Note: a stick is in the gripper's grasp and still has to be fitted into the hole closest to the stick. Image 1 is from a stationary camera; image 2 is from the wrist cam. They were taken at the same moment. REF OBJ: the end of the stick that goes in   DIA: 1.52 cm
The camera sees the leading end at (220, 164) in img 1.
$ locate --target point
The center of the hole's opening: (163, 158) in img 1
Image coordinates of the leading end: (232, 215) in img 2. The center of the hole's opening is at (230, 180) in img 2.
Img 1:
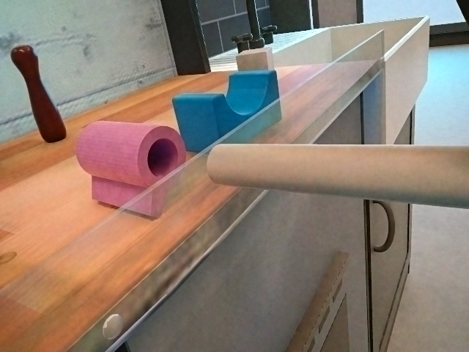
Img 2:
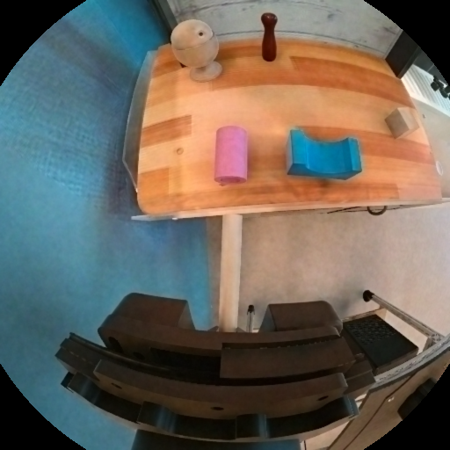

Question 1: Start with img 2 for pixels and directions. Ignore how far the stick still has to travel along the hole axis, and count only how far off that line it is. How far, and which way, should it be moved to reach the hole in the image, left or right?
2.6 mm left
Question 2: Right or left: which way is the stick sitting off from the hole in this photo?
right
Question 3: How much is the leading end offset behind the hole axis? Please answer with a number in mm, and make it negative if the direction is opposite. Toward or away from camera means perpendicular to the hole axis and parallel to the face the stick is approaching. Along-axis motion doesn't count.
0.3
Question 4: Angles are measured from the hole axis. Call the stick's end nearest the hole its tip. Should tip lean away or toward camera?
toward
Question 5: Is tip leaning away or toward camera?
away
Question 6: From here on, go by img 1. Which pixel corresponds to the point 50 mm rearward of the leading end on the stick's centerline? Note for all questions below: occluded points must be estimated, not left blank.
(354, 171)
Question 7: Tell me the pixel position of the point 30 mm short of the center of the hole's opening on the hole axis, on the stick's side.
(220, 166)
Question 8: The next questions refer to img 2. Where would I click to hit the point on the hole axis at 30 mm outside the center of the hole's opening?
(229, 218)
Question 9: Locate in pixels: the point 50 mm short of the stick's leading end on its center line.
(229, 279)
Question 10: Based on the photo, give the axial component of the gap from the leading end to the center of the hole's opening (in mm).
27.6 mm
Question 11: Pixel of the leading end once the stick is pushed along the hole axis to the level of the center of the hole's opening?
(233, 180)
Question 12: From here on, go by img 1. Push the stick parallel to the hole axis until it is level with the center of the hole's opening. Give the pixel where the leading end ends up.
(168, 157)
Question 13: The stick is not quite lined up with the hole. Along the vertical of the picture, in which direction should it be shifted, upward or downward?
Downward
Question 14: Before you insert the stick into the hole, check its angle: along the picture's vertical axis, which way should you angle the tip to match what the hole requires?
Up
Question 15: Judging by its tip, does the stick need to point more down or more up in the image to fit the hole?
up
